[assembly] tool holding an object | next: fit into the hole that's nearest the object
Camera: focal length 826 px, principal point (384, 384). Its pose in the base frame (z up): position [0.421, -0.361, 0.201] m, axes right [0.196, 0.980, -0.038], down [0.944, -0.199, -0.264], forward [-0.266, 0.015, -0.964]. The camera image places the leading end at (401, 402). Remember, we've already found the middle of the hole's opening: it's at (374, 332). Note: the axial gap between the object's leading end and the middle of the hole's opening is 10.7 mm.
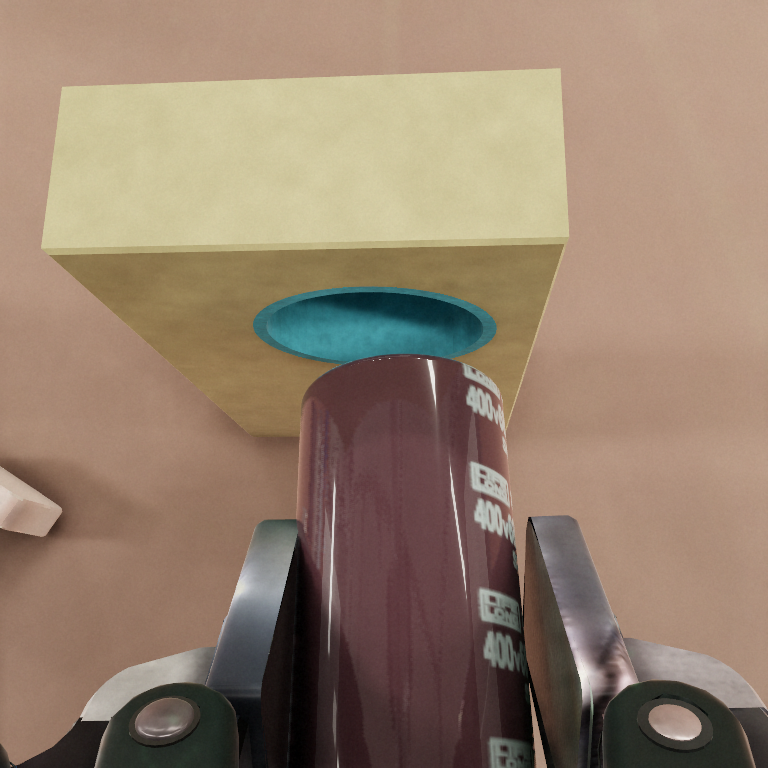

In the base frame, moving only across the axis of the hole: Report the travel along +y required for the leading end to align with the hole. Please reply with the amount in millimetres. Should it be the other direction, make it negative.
-4
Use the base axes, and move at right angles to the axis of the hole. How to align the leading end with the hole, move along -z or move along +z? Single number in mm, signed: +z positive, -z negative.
2
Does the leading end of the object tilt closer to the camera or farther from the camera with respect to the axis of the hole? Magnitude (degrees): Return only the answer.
14° farther
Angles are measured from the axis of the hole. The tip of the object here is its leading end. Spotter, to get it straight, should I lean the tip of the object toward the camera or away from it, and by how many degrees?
Toward the camera, 14°
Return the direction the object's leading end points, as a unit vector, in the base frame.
[-0.95, 0.17, -0.25]
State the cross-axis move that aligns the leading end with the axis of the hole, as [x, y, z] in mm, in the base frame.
[-0.8, -4.0, 1.7]
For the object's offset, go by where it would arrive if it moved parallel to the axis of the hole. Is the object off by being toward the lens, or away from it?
Away from the lens, 2 mm.
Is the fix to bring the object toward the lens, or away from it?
Toward the lens, 2 mm.
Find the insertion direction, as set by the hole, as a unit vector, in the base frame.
[-0.98, 0.21, 0.00]
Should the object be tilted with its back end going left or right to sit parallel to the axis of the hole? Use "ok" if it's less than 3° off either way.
ok
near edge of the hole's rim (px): (373, 292)
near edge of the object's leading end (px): (403, 349)
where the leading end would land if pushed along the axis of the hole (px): (401, 335)
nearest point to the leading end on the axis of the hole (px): (374, 399)
